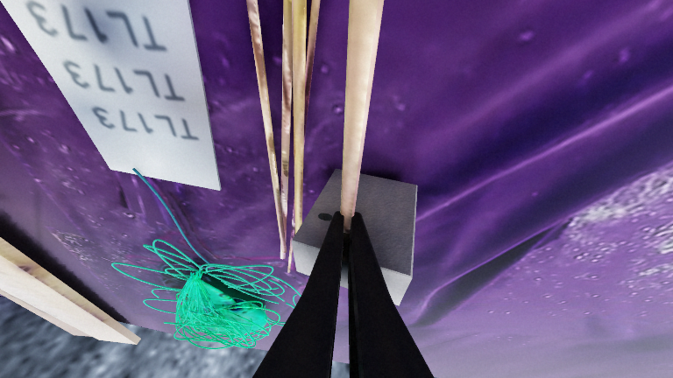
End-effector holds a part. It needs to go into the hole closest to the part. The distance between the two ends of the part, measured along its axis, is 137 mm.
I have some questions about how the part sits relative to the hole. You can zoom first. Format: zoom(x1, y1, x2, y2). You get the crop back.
zoom(290, 160, 400, 270)
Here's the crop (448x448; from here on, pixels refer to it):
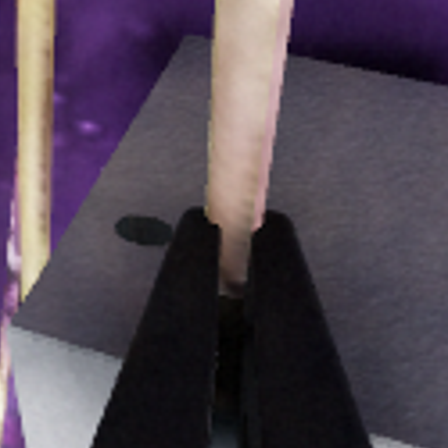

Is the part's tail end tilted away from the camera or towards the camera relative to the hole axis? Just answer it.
towards

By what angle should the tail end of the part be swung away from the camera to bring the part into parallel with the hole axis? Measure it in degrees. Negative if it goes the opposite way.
19

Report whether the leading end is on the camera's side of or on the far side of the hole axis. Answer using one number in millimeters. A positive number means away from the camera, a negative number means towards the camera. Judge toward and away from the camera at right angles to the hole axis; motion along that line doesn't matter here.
-7.9

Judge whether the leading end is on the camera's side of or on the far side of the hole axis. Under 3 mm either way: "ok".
camera's side

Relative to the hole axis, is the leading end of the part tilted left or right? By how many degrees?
right, 1 degree

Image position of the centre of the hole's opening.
(144, 230)

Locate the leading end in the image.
(228, 283)

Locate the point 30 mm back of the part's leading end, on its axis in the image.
(241, 131)

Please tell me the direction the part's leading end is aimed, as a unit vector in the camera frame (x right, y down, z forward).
[0.01, 0.52, 0.85]

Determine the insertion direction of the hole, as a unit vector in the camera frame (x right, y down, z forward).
[-0.02, 0.77, 0.63]

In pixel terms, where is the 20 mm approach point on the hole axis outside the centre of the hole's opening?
(142, 83)

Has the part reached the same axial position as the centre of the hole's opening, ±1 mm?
yes

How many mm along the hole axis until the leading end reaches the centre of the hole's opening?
1.0 mm

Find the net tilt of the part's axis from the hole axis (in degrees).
19 degrees
